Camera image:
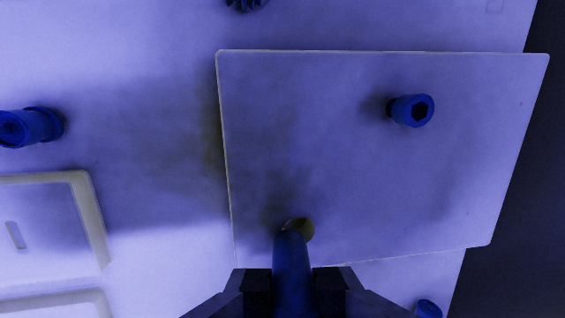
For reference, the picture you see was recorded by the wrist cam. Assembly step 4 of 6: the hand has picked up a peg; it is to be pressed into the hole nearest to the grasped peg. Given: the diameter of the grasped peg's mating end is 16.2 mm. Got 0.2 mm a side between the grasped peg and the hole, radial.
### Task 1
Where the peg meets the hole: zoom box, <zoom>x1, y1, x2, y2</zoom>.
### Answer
<zoom>210, 148, 380, 318</zoom>
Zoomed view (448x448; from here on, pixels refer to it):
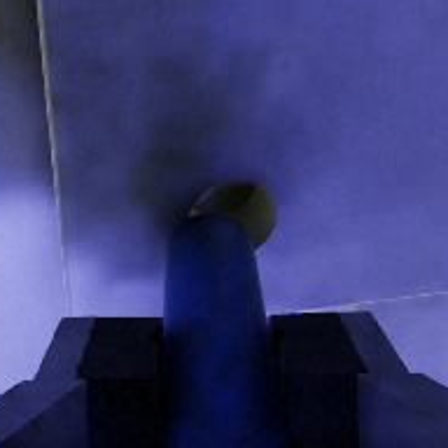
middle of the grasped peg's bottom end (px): (210, 248)
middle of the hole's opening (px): (233, 220)
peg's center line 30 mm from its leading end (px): (217, 395)
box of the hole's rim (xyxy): [189, 181, 276, 258]
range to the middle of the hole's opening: 11.3 cm
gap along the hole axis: 2.3 mm
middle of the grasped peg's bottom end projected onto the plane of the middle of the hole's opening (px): (208, 240)
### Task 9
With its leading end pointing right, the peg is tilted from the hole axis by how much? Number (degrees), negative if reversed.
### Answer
8
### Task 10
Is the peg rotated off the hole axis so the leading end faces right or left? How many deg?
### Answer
right, 8°
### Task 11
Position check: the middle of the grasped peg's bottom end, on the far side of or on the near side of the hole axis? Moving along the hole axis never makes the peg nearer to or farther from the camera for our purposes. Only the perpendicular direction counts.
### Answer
far side
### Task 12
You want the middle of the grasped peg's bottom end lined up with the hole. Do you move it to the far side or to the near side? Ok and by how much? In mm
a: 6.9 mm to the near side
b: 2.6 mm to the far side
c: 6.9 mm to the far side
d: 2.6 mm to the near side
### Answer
d
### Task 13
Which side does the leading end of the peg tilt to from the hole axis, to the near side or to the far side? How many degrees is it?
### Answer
far side, 3°
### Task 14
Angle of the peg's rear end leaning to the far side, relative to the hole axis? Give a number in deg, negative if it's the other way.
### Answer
-3
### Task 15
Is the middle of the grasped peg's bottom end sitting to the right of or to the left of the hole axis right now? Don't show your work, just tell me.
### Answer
left
